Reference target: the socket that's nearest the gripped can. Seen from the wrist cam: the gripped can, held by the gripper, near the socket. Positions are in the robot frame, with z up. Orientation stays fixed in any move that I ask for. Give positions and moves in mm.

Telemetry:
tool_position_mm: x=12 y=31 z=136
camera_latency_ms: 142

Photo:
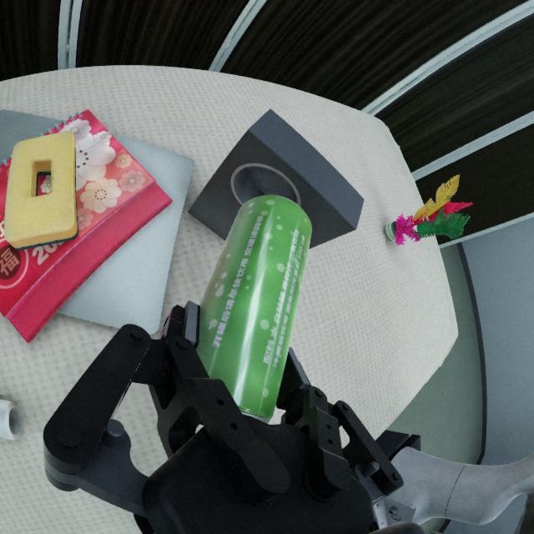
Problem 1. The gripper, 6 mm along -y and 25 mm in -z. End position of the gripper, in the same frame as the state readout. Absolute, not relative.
x=12 y=25 z=111
